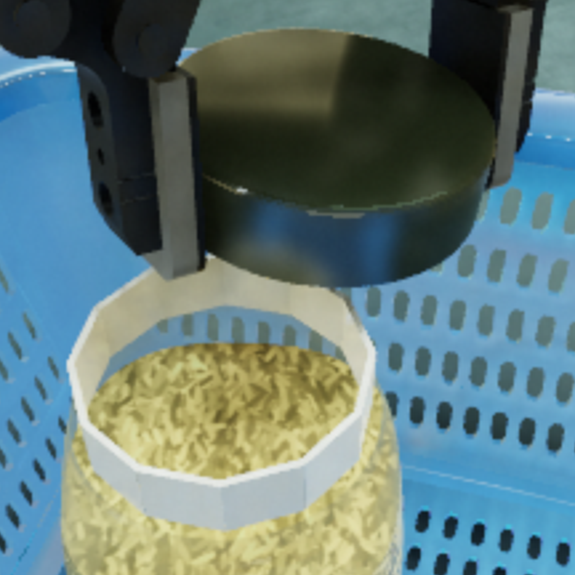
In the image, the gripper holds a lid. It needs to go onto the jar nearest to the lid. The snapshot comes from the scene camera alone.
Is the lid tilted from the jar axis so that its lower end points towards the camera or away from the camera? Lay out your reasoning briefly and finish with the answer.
If it were straight, the lid would be seen about 51° from end-on
It's seen about 55° from end-on
Its top leans 55 - 51 = 4° away from the camera, so its lower end points towards the camera
Final answer: towards

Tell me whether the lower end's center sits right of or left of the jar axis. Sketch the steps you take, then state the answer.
Lower end at (317, 185), jar at (220, 357)
Gap along the axis ≈ 11.2 mm
Pushed straight on, it lands at (316, 228)
Its miss has a component of 100.3 px right
Scale that way ≈ 5.06 px/mm
Offset = 100.3 / 5.06 = 19.8 mm
Final answer: right

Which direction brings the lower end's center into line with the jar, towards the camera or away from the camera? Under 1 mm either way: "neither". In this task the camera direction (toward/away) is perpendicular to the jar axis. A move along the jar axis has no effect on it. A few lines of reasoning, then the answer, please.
Lower end at (317, 185), jar at (220, 357)
Gap along the axis ≈ 11.2 mm
Pushed straight on, it lands at (316, 228)
Its miss has a component of 125.3 px away from the camera
Scale that way ≈ 3.59 px/mm
Offset = 125.3 / 3.59 = 34.9 mm
Final answer: towards

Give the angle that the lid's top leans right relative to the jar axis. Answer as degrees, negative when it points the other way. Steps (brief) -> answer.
Lower end at (317, 185)
10 mm back along its center line: (323, 142)
If it were straight, that would be at (317, 144)
The difference has a component of 5.9 px right
At about 5.18 px/mm, that's 5.9 / 5.18 = 1.1 mm
Its top leans asin(1.1 / 10) = 6° that way, so its lower end points left
Final answer: 6
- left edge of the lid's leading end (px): (156, 176)
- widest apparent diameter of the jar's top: 308 px
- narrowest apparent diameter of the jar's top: 230 px
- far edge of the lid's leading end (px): (307, 101)
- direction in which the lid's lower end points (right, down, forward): [-0.08, 0.70, 0.71]
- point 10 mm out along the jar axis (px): (217, 320)
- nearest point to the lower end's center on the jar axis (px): (216, 316)
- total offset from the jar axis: 40.2 mm
